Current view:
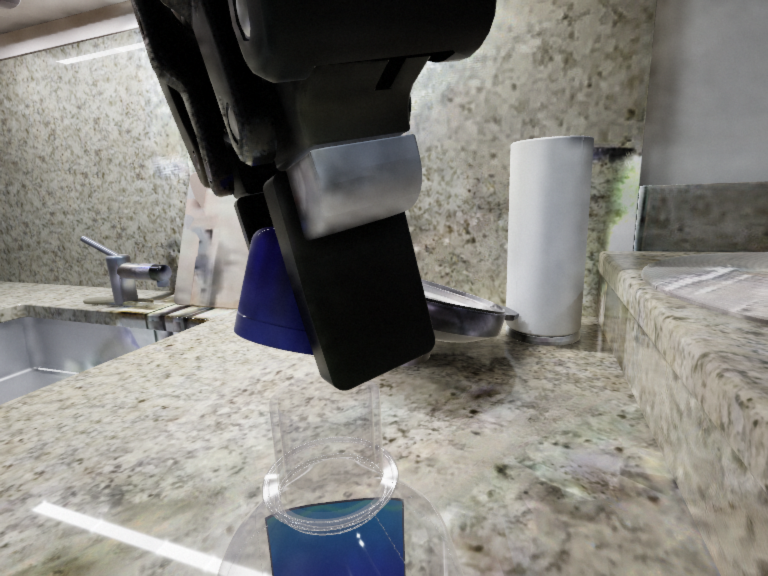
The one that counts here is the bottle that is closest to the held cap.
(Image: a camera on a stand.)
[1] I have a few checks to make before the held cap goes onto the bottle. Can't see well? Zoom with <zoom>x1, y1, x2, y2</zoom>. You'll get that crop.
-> <zoom>160, 240, 420, 500</zoom>
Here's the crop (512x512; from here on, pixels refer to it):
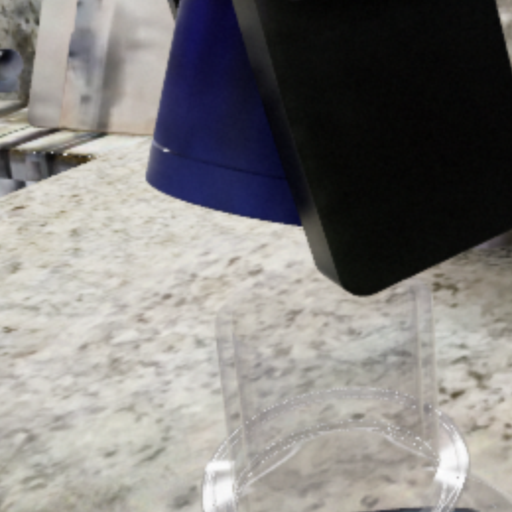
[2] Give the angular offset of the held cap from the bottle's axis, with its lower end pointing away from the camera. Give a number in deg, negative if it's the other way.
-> -10
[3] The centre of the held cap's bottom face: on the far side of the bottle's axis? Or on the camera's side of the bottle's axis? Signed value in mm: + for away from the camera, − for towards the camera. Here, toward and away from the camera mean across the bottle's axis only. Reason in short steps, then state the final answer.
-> Lower end at (294, 199), bottle at (325, 308)
Gap along the axis ≈ 14.7 mm
Pushed straight on, it lands at (305, 322)
Its miss has a component of 11.8 px towards the camera
Scale that way ≈ 4.12 px/mm
Offset = 11.8 / 4.12 = 2.9 mm
Final answer: -2.9
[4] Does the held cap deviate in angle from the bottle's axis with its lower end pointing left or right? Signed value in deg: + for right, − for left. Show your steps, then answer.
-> Lower end at (294, 199)
10 mm back along its center line: (311, 108)
If it were straight, that would be at (287, 110)
The difference has a component of 23.7 px right
At about 9.45 px/mm, that's 23.7 / 9.45 = 2.5 mm
Its top leans asin(2.5 / 10) = 14° that way, so its lower end points left
Final answer: -14
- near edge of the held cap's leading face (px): (302, 228)
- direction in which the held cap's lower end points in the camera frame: [-0.18, 0.98, 0.00]
